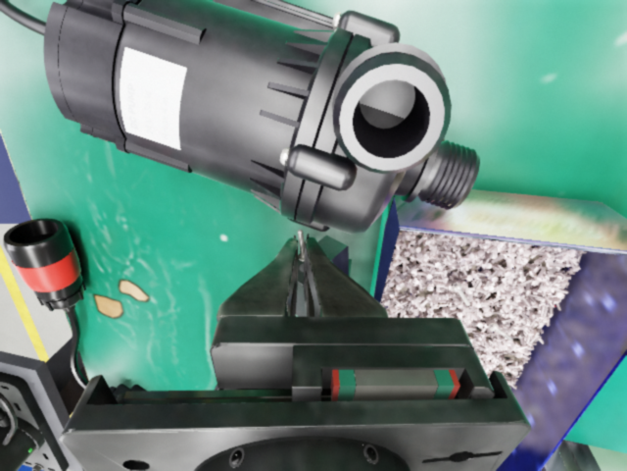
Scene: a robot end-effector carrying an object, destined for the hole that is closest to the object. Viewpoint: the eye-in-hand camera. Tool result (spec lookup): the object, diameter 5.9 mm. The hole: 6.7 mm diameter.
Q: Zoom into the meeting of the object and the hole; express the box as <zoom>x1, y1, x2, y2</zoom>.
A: <zoom>250, 200, 350, 300</zoom>
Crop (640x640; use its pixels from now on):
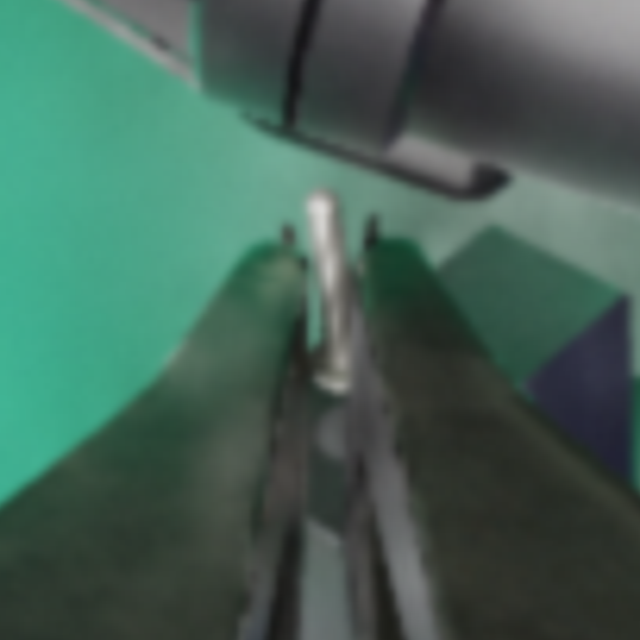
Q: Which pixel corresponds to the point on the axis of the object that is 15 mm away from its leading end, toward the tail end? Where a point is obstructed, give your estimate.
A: (327, 238)
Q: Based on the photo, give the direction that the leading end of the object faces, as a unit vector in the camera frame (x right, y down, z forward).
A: [0.08, 0.75, 0.66]
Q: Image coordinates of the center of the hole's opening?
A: (356, 430)
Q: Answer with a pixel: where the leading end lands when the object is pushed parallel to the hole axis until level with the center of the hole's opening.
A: (350, 396)
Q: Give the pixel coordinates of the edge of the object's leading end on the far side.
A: (344, 350)
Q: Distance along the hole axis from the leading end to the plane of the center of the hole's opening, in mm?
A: 2 mm
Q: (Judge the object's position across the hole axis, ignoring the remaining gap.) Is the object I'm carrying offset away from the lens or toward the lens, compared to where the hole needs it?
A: It's offset away from the lens.
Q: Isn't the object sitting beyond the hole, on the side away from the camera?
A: Yes
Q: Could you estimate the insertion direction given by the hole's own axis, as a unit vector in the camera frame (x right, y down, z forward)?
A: [0.07, 0.75, 0.65]
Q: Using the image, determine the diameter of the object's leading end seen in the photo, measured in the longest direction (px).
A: 73
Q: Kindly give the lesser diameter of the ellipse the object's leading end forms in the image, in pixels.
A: 51
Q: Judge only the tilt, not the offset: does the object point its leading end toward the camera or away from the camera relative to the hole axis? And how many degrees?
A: 0 deg
